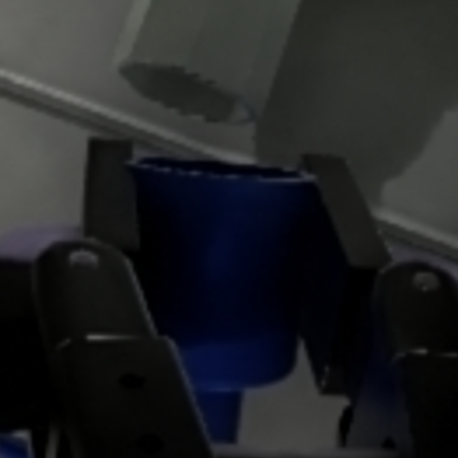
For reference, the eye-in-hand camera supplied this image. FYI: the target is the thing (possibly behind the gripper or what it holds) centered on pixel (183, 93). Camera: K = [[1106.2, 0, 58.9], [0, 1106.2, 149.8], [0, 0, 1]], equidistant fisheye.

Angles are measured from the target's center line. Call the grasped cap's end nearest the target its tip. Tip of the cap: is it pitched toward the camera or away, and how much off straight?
Toward, 18°

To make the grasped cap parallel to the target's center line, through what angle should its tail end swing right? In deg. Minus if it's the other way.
-15

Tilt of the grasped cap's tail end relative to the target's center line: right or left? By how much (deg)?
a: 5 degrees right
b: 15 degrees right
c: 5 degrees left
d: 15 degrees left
b
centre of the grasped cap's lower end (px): (220, 167)
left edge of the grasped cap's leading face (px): (120, 159)
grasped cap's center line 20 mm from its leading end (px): (208, 296)
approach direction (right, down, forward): [0.36, -0.91, 0.20]
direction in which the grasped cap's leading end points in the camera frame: [0.07, -0.99, -0.07]
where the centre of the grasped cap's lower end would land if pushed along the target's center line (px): (241, 109)
